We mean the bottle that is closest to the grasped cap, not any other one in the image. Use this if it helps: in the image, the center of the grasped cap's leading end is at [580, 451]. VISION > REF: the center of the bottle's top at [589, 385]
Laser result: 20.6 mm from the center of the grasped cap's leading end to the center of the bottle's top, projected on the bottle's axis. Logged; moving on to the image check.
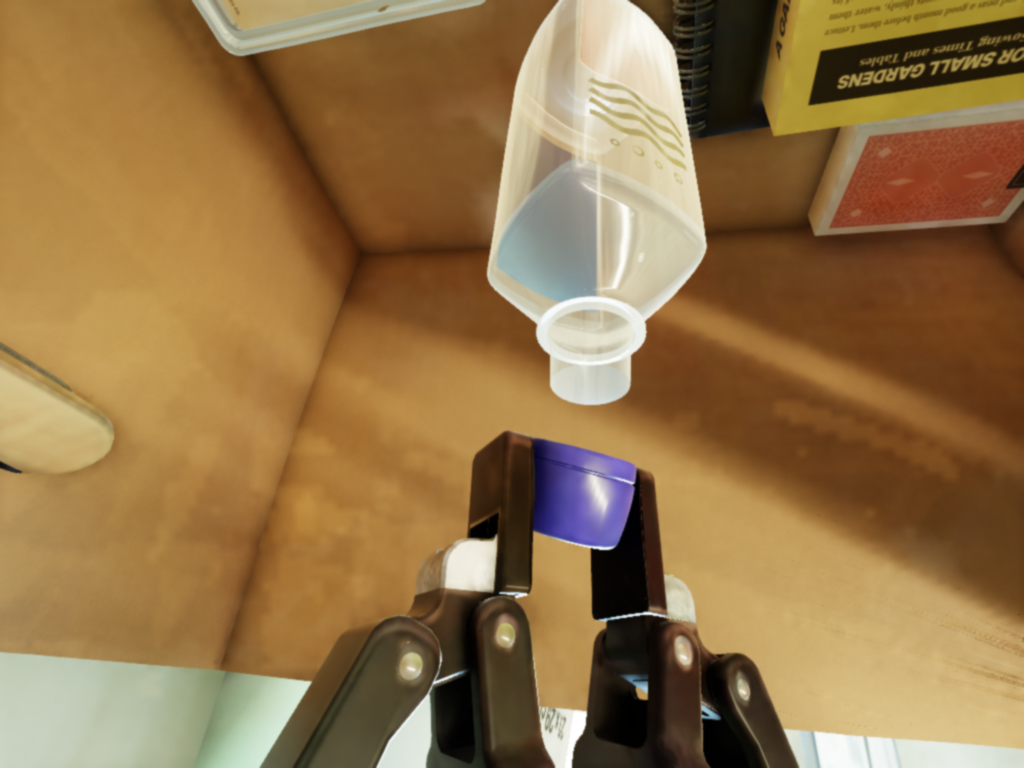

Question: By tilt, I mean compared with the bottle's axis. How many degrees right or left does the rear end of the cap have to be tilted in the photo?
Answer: 13° right.
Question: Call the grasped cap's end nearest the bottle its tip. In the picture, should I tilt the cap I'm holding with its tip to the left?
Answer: Yes
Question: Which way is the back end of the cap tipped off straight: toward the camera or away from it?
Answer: The back end is tipped away from the camera.
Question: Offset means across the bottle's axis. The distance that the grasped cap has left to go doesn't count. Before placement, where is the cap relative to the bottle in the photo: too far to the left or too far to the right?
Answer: It's too far to the left.
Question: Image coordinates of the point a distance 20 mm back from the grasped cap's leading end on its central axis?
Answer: [562, 525]
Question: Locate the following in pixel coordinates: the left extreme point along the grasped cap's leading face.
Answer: [526, 437]
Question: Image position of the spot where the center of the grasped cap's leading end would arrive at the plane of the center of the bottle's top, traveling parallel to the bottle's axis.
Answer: [581, 385]
